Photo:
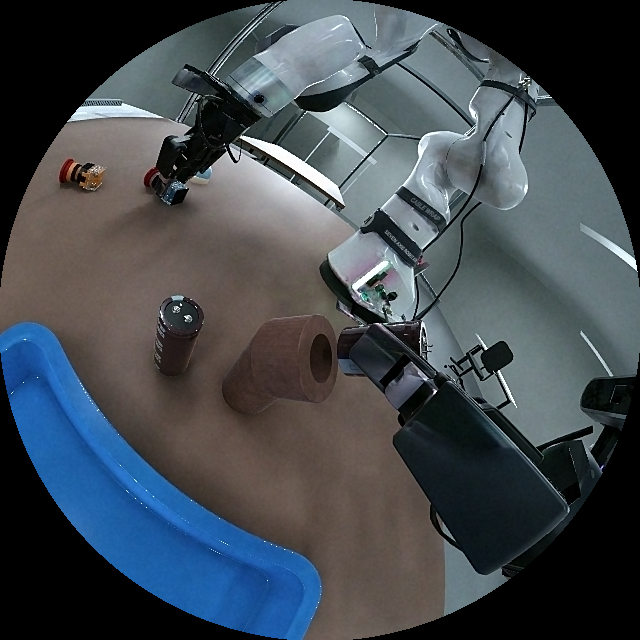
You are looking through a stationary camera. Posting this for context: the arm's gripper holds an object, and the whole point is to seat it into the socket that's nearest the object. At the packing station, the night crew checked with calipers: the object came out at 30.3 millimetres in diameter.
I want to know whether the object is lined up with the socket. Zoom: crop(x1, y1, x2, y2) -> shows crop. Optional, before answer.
crop(280, 240, 500, 460)
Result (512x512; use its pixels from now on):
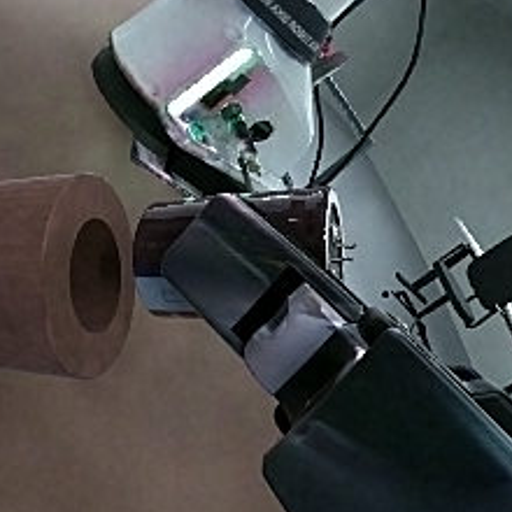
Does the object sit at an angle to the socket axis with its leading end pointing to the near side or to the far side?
far side
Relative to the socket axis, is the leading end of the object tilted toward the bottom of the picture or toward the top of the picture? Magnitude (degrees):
0 deg
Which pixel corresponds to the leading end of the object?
(160, 259)
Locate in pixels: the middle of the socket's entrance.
(97, 276)
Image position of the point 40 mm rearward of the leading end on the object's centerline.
(313, 254)
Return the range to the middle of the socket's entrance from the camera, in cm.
14.2 cm
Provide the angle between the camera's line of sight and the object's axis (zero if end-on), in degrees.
62 deg
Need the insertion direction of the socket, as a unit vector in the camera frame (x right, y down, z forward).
[-0.89, 0.08, 0.44]
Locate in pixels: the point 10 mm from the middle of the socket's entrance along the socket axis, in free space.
(131, 276)
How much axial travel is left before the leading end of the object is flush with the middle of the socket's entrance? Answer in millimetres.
18.3 mm
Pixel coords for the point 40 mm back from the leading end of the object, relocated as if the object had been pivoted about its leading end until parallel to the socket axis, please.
(316, 253)
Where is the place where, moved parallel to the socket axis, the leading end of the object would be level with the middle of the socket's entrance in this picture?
(96, 260)
